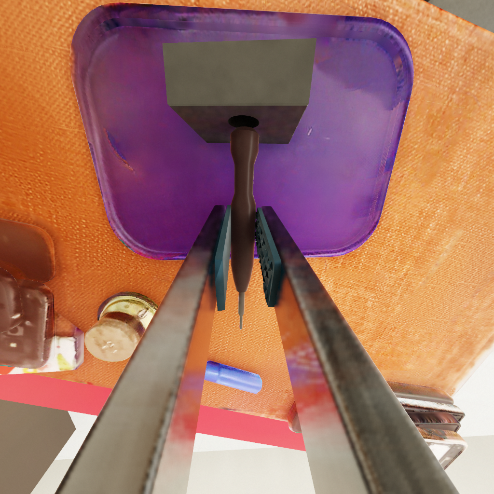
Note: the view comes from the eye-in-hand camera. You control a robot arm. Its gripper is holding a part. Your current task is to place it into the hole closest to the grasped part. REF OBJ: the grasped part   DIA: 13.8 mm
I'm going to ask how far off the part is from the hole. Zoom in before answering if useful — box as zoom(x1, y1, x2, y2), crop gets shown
zoom(150, 70, 310, 230)
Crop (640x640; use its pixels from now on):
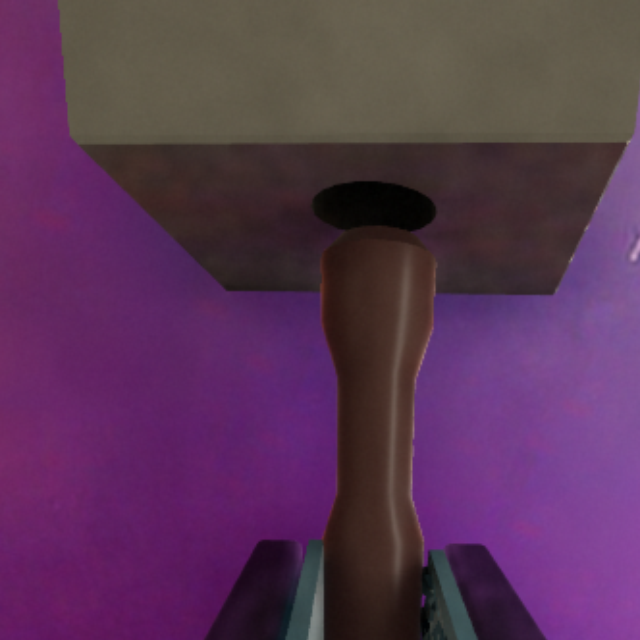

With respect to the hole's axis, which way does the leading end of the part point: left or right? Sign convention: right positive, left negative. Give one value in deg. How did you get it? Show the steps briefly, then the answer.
Leading end at (379, 242)
30 mm back along its center line: (373, 502)
If it were straight, that would be at (371, 502)
The difference has a component of 2.1 px right
At about 7.48 px/mm, that's 2.1 / 7.48 = 0.3 mm
Its tail end leans asin(0.3 / 30) = 1° that way, so its leading end points left
Answer: -1

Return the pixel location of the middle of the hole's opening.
(374, 210)

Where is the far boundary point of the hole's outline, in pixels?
(373, 235)

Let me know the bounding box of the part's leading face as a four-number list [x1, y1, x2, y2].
[325, 220, 432, 260]

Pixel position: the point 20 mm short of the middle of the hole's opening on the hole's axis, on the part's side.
(369, 397)

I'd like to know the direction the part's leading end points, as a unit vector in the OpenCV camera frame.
[0.03, -0.96, -0.29]

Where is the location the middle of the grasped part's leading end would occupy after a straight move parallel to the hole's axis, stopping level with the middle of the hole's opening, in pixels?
(379, 217)
